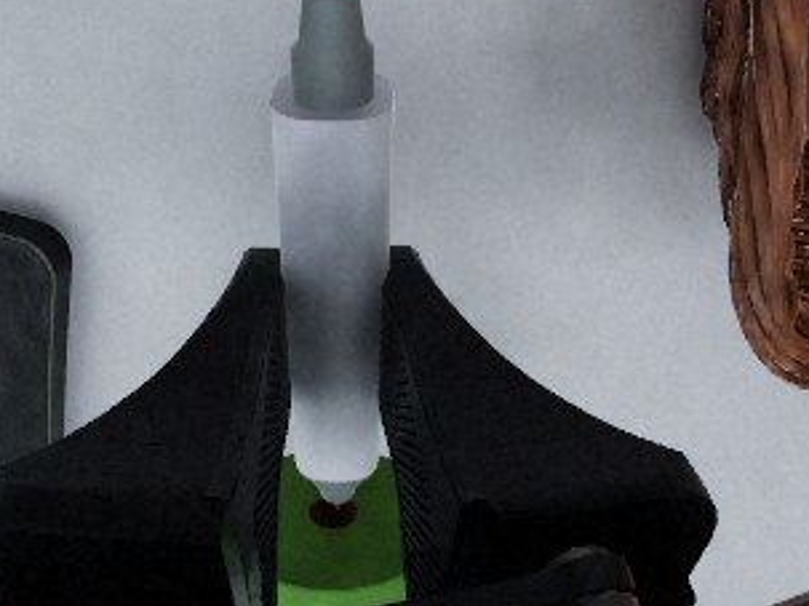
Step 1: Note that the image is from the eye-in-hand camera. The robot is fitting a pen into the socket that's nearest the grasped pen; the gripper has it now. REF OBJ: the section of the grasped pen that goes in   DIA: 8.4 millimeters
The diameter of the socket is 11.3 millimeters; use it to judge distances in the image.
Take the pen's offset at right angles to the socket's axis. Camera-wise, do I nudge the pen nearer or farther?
farther
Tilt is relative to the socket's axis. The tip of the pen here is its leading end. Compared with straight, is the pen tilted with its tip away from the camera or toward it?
It's tilted with its tip away from the camera.
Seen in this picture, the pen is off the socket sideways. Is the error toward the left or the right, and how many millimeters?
Toward the right, 0.9 mm
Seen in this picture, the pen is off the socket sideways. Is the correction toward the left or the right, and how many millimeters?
Toward the left, 0.9 mm
